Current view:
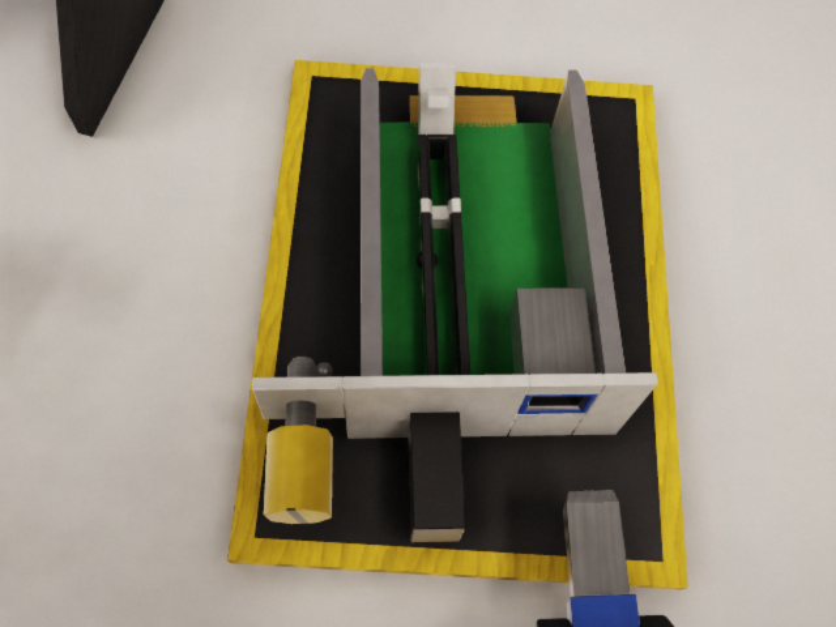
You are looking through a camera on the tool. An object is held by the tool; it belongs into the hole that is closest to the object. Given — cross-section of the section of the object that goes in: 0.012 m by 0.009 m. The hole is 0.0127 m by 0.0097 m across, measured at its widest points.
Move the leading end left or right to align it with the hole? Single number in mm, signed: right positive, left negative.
-5.1
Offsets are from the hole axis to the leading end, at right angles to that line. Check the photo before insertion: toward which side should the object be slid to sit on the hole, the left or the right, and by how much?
The left, 5.1 mm
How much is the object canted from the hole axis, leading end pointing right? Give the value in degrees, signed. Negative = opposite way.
0.4
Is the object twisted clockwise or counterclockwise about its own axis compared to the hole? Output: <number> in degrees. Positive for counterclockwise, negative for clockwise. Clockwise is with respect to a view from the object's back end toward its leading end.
7.6
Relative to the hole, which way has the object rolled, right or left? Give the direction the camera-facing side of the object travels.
left
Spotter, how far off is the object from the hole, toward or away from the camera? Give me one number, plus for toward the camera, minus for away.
-2.3 mm
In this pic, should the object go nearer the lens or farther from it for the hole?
Nearer
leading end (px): [588, 493]
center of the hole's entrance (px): [556, 404]
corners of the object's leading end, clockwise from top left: [565, 490], [615, 488], [611, 496], [563, 498]
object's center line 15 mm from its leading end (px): [596, 560]
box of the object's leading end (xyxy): [563, 488, 615, 498]
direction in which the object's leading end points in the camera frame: [-0.02, -0.91, 0.42]
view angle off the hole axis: 71.4°
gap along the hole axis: 21.4 mm
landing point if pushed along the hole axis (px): [578, 405]
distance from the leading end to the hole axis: 5.6 mm
